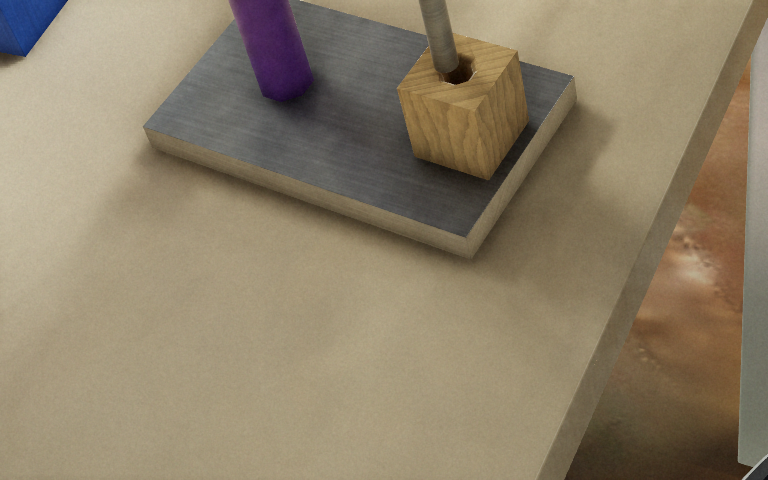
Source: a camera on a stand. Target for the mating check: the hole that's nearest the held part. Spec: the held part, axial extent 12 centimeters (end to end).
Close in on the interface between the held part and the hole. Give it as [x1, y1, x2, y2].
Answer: [380, 0, 520, 140]
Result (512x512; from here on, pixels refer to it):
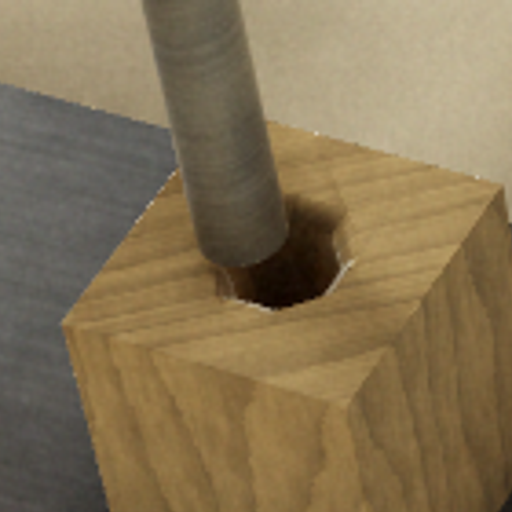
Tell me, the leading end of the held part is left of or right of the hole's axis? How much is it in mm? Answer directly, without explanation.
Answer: 3.1 mm left
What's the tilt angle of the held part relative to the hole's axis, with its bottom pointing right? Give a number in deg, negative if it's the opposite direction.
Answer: 0
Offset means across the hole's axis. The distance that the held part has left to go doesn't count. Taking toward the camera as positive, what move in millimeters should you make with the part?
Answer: 1.5 mm
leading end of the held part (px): (243,239)
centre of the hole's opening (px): (282,252)
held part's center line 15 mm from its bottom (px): (215,115)
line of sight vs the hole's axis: 46°
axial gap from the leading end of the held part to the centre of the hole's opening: 1.3 mm
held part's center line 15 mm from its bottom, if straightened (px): (217,118)
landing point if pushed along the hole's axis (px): (245,249)
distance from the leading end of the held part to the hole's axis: 3.5 mm
